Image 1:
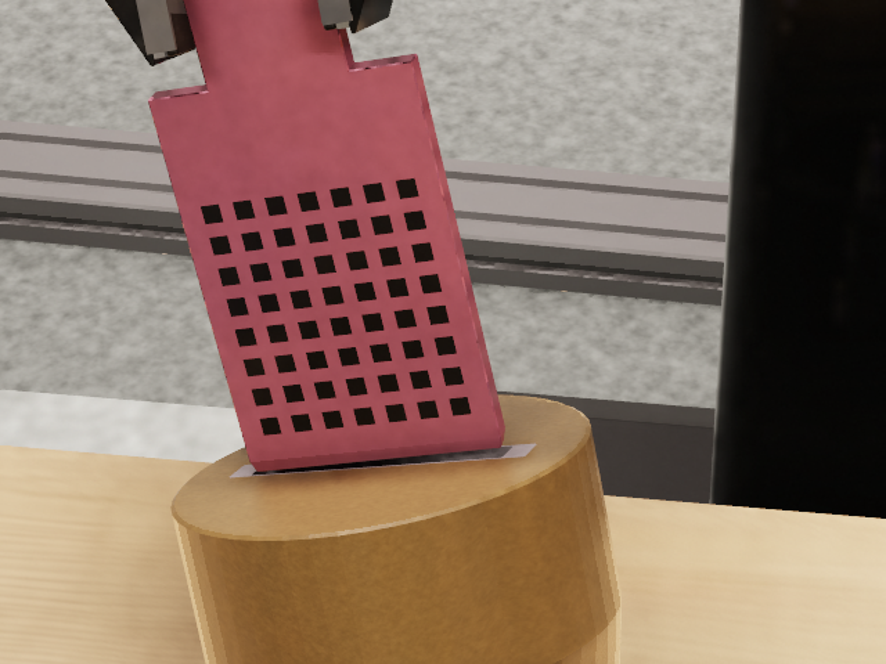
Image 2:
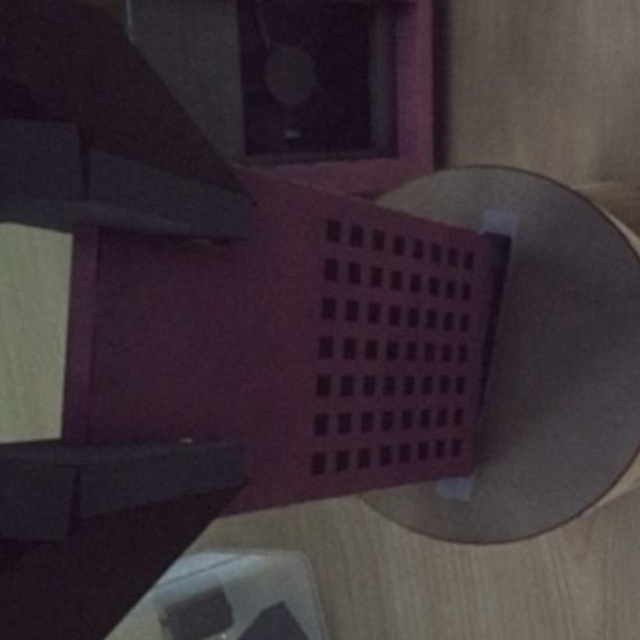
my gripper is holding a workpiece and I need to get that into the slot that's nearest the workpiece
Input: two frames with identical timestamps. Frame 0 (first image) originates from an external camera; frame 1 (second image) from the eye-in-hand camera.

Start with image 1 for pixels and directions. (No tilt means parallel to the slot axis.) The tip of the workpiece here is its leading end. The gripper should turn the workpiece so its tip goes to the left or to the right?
So the tip goes to the left.
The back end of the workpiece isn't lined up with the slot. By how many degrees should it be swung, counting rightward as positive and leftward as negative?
+2.7°
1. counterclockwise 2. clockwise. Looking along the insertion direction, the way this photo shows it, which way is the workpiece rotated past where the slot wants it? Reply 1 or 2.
1
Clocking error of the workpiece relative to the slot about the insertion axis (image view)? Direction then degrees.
CCW 6.2 deg
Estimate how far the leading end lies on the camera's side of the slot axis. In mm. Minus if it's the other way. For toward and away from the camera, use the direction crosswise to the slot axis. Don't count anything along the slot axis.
0
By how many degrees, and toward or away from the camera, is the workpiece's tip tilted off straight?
9.2 degrees, away from the camera.
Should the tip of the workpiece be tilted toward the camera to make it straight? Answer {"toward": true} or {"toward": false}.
{"toward": true}
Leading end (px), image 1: (379, 456)
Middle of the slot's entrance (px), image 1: (380, 460)
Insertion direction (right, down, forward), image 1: [0.19, 0.95, 0.23]
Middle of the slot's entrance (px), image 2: (477, 354)
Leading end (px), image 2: (476, 354)
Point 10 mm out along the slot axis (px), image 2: (462, 354)
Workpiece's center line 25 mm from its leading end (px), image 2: (419, 351)
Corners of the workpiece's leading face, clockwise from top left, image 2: (476, 238), (492, 239), (476, 470), (460, 469)
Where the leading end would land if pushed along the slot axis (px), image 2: (477, 354)
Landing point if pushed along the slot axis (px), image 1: (379, 460)
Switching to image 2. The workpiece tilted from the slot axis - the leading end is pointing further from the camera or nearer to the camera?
Nearer
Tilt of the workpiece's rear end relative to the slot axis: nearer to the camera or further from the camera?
Further
